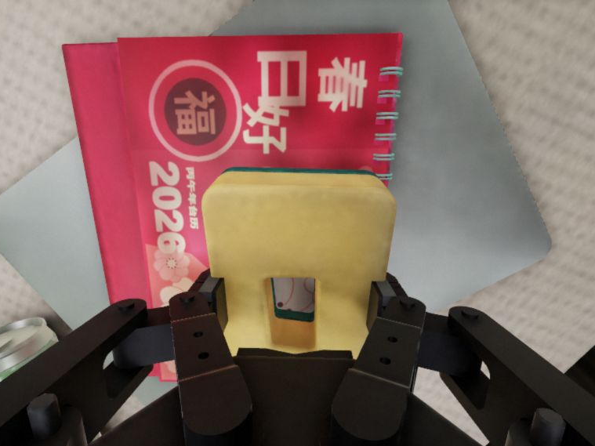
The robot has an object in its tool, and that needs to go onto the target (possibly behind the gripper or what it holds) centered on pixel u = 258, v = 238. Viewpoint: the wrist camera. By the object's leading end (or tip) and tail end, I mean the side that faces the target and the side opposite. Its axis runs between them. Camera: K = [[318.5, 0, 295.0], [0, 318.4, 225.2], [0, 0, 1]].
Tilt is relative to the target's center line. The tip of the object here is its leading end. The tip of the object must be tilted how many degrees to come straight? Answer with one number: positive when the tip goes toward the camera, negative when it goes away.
-7.4°

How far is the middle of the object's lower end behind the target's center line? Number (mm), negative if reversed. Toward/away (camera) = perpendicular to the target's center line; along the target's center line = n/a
4

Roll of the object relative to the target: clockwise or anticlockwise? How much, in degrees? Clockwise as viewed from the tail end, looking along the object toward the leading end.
Clockwise, 0.7 degrees

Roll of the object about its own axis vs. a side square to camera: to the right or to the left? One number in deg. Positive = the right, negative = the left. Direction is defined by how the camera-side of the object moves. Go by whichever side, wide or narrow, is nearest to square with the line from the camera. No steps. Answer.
-0.5

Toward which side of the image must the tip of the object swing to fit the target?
Right

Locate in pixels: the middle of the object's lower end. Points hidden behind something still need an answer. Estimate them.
(297, 277)

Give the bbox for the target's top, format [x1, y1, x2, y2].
[111, 32, 399, 389]

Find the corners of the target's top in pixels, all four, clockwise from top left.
(111, 32), (399, 32), (366, 389), (159, 381)

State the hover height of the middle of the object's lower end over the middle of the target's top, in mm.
29 mm

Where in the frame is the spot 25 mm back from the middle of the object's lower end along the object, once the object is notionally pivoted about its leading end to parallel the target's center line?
(295, 302)

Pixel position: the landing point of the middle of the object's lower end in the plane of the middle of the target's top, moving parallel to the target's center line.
(298, 255)
